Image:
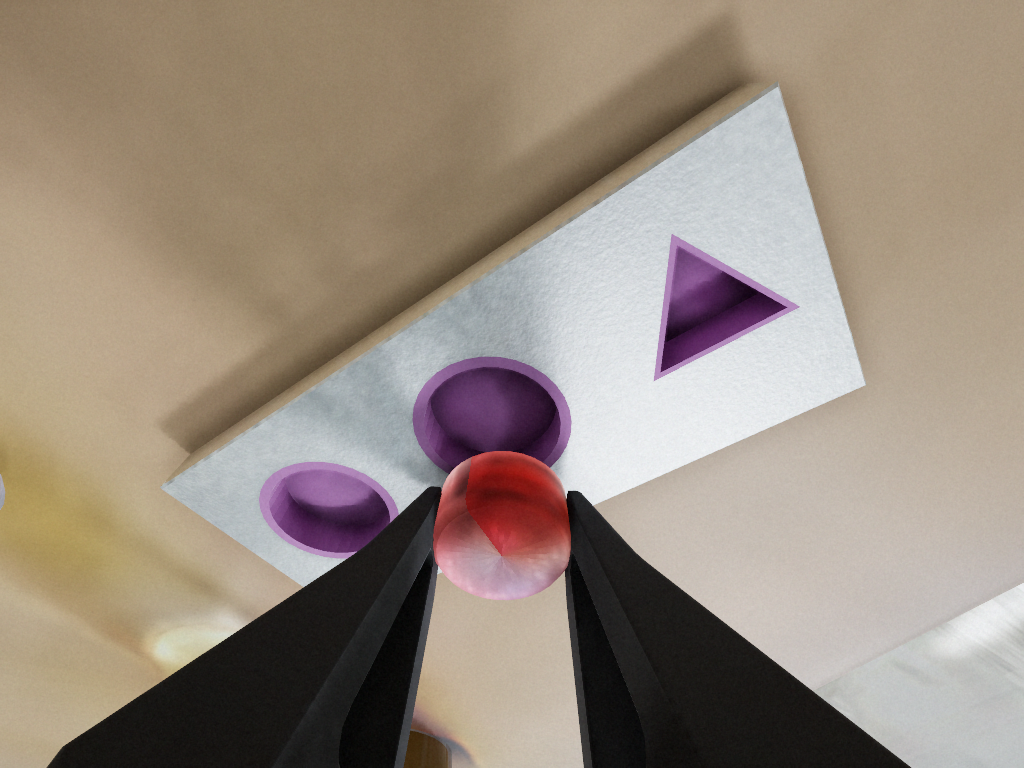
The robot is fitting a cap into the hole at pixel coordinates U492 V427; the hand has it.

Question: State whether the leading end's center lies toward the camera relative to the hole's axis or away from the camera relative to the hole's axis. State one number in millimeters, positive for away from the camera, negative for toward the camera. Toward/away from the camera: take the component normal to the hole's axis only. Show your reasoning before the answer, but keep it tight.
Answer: Leading end at [503, 502], hole at [492, 427]
Gap along the axis ≈ 4.8 mm
Pushed straight in, it lands at [504, 489]
Its miss has a component of 61.8 px away from the camera
Scale that way ≈ 3.02 px/mm
Offset = 61.8 / 3.02 = 20.5 mm
Answer: 20.5

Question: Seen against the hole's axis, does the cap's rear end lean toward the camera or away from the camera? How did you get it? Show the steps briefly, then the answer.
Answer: Leading end at [503, 502]
10 mm back along its center line: [503, 532]
If it were straight, that would be at [503, 534]
The difference has a component of 2.1 px toward the camera
At about 2.87 px/mm, that's 2.1 / 2.87 = 0.7 mm
Its rear end leans asin(0.7 / 10) = 4° that way, so its leading end points away from the camera
Answer: toward

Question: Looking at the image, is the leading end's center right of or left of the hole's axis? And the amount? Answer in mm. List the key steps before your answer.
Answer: Leading end at [503, 502], hole at [492, 427]
Gap along the axis ≈ 4.8 mm
Pushed straight in, it lands at [504, 489]
Its miss has a component of 14.0 px right
Scale that way ≈ 3.95 px/mm
Offset = 14.0 / 3.95 = 3.5 mm
Answer: right, 3.5 mm

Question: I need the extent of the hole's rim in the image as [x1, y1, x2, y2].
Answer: [424, 367, 560, 478]

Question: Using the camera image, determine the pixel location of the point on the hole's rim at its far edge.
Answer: [491, 478]

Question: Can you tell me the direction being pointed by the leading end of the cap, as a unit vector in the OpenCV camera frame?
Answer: [0.00, -0.46, 0.89]

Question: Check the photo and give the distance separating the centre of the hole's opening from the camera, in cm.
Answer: 11.0 cm
